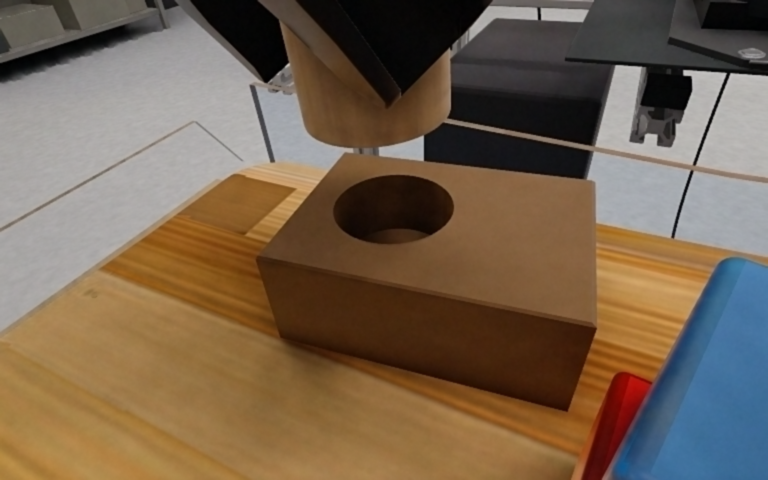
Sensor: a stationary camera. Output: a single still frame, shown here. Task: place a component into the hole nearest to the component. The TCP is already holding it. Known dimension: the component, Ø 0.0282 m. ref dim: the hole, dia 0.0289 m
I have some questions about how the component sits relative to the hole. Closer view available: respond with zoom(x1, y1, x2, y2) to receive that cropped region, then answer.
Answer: zoom(200, 10, 530, 340)
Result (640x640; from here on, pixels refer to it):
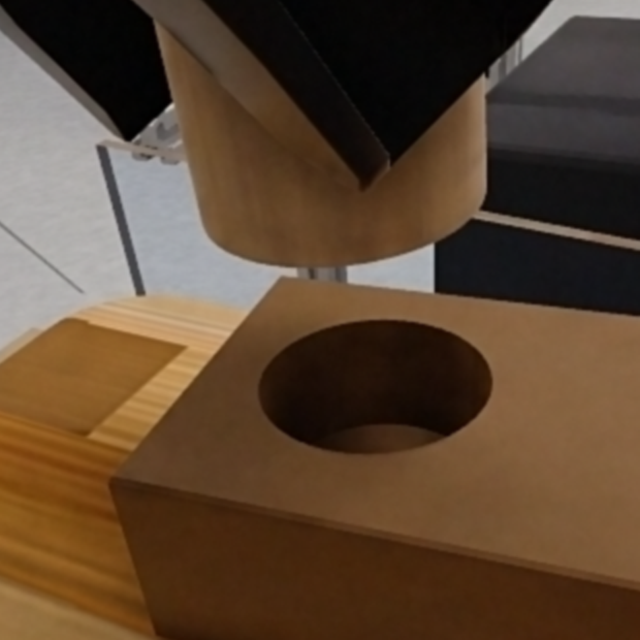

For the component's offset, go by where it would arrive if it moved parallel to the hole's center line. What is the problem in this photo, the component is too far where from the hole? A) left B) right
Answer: A

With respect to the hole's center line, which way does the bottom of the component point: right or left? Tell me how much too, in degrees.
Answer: Right, 3°

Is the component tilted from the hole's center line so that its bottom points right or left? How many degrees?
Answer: Right, 3°

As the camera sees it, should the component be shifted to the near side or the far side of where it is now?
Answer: the far side

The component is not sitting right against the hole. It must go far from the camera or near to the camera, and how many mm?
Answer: Far from the camera, by 6.5 mm.

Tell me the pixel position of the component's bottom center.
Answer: (343, 201)

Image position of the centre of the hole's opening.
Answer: (374, 380)

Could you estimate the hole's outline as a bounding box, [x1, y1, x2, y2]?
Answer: [258, 319, 492, 454]

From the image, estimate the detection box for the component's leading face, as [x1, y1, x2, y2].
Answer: [203, 146, 486, 270]

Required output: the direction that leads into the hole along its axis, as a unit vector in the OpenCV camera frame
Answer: [0.06, 0.78, 0.62]

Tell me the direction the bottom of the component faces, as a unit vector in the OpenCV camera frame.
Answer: [0.11, 0.77, 0.63]

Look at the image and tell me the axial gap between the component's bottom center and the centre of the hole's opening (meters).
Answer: 0.0261 m

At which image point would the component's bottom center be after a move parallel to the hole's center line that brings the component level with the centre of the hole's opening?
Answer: (359, 412)

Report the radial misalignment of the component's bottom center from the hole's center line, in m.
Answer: 0.0068 m
